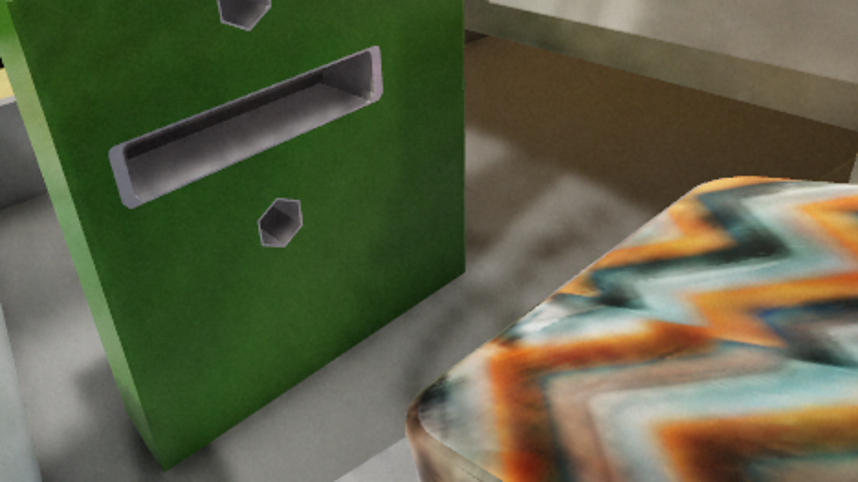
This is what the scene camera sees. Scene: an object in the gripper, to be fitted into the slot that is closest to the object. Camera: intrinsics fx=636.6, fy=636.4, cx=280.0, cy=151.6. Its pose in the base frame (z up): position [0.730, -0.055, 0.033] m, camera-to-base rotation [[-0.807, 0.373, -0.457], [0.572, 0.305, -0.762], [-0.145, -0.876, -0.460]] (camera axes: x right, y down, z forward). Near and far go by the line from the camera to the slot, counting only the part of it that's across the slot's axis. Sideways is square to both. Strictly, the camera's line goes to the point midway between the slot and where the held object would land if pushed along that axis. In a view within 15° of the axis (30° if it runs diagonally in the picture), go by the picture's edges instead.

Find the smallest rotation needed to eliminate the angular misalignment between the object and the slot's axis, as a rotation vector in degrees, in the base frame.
[-16, 0, 0]
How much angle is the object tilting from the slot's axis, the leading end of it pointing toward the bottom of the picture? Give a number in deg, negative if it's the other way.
11
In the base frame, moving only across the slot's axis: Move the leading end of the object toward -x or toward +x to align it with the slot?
-x
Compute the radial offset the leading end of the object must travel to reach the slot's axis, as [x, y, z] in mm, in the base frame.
[-8.4, 0.0, -0.8]
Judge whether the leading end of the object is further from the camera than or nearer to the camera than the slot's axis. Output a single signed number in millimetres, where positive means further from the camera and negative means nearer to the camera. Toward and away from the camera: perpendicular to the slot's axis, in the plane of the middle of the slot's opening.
-6.6
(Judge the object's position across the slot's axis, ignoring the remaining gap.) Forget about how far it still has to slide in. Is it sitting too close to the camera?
Yes
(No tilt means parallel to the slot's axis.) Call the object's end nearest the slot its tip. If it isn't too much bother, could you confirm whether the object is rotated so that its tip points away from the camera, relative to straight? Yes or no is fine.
Yes
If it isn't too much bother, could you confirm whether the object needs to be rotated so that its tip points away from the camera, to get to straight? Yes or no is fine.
No
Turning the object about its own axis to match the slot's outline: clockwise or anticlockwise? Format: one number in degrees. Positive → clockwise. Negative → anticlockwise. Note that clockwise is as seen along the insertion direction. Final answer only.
0
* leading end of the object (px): (584, 310)
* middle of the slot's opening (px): (264, 120)
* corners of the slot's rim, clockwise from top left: (121, 146), (371, 49), (374, 99), (137, 203)
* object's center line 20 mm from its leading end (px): (728, 354)
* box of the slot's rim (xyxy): [121, 49, 374, 203]
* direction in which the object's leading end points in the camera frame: [-0.51, -0.06, 0.86]
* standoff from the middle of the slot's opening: 101.9 mm
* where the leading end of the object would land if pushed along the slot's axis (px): (238, 127)
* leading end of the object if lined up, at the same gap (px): (614, 289)
